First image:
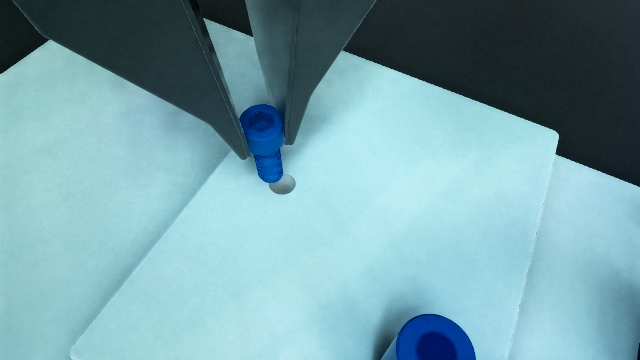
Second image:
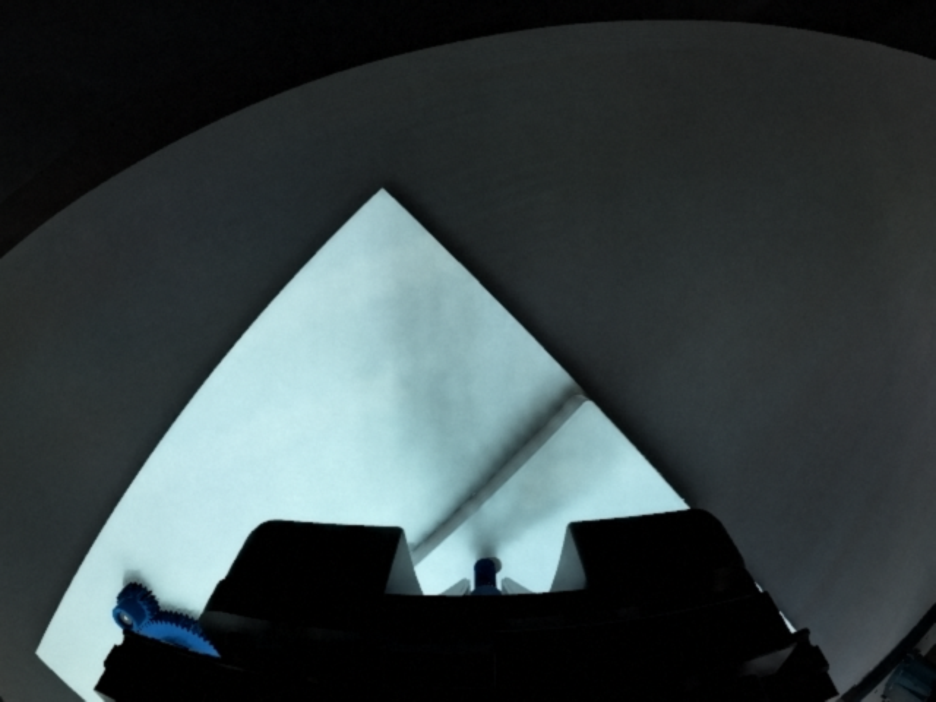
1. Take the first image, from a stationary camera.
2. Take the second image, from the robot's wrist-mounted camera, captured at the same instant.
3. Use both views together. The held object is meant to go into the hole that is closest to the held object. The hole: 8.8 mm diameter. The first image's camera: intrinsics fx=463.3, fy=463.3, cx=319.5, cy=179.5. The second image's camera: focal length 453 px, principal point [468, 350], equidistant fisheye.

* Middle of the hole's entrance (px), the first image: [282, 183]
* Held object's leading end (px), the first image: [270, 172]
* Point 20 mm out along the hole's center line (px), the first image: [282, 144]
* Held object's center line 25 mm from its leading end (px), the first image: [261, 128]
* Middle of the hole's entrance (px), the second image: [491, 566]
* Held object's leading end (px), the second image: [484, 565]
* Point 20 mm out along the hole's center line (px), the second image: [499, 593]
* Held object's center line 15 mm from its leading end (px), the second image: [485, 589]
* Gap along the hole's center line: 3.5 mm
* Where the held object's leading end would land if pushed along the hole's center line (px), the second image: [483, 561]
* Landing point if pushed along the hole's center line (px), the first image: [270, 179]

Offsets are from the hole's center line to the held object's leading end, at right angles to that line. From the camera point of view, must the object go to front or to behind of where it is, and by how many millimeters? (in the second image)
To behind, 3.3 mm

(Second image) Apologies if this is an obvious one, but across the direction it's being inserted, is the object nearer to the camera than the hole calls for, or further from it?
nearer

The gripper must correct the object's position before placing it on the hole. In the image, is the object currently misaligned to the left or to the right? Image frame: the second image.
To the left

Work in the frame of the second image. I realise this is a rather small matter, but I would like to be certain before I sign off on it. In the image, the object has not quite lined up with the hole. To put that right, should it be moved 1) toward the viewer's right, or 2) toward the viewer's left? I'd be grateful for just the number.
1

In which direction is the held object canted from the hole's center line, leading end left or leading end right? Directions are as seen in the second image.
Right

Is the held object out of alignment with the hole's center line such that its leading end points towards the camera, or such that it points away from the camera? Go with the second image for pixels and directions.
Towards

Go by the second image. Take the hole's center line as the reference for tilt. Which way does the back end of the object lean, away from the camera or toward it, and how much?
Away from the camera, 2 degrees.

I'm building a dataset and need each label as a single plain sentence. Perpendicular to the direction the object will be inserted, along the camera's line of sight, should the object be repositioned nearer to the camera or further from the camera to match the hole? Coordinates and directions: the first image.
It should be repositioned nearer to the camera.

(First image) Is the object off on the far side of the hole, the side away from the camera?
Yes
